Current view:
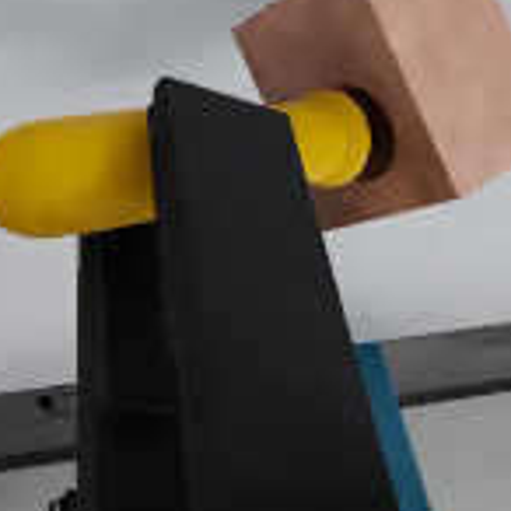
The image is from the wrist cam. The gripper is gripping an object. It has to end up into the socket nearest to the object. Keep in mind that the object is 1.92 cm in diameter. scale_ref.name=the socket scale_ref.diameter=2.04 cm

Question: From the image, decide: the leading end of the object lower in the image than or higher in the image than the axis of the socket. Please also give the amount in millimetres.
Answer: higher, 1.0 mm

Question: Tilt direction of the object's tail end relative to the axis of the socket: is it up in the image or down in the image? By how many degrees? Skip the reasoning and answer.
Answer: up, 11.6 degrees

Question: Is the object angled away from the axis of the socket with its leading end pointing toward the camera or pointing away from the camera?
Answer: away

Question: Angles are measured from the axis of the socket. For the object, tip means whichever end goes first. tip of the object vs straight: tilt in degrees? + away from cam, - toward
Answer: +7.8°

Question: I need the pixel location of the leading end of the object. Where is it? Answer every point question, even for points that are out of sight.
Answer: (333, 137)

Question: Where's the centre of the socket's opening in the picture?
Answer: (352, 133)

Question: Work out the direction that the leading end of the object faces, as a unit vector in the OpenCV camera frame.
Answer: [0.76, -0.12, 0.64]

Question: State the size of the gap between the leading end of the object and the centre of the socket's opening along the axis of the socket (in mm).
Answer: 3.3 mm

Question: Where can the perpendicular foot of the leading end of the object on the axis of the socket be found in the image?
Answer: (342, 138)

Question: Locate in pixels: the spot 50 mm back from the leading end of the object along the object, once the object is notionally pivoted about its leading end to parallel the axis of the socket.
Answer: (135, 235)

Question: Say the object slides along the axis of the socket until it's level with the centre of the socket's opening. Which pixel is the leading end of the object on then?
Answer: (343, 132)

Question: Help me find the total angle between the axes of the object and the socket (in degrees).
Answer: 14.0 degrees
